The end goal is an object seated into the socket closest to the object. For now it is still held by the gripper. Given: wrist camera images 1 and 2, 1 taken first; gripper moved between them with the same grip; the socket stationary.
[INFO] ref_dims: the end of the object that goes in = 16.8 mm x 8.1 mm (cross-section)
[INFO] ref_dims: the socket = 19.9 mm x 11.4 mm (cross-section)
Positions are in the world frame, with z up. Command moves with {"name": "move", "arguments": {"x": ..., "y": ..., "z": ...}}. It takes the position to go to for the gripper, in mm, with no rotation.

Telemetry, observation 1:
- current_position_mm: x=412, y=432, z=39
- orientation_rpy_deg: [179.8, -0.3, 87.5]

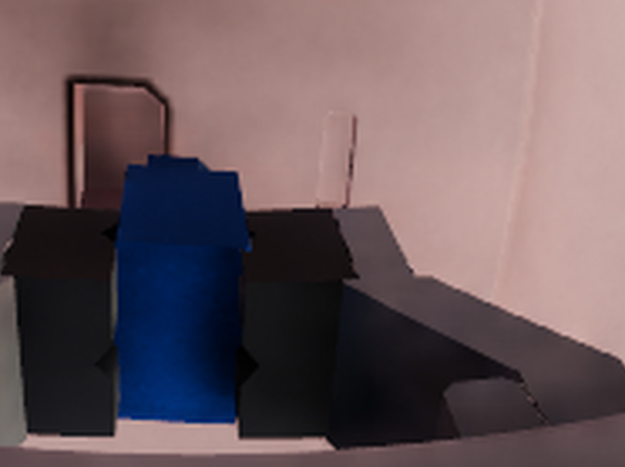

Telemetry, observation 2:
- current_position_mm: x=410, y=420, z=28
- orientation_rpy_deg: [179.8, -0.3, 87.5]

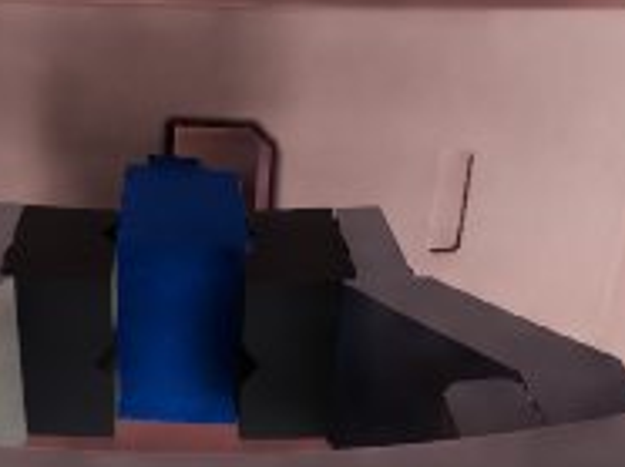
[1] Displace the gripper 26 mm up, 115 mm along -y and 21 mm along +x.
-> {"name": "move", "arguments": {"x": 431, "y": 305, "z": 54}}
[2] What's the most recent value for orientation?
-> [179.8, -0.3, 87.5]
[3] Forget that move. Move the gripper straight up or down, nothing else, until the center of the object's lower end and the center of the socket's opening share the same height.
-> {"name": "move", "arguments": {"x": 410, "y": 420, "z": 28}}
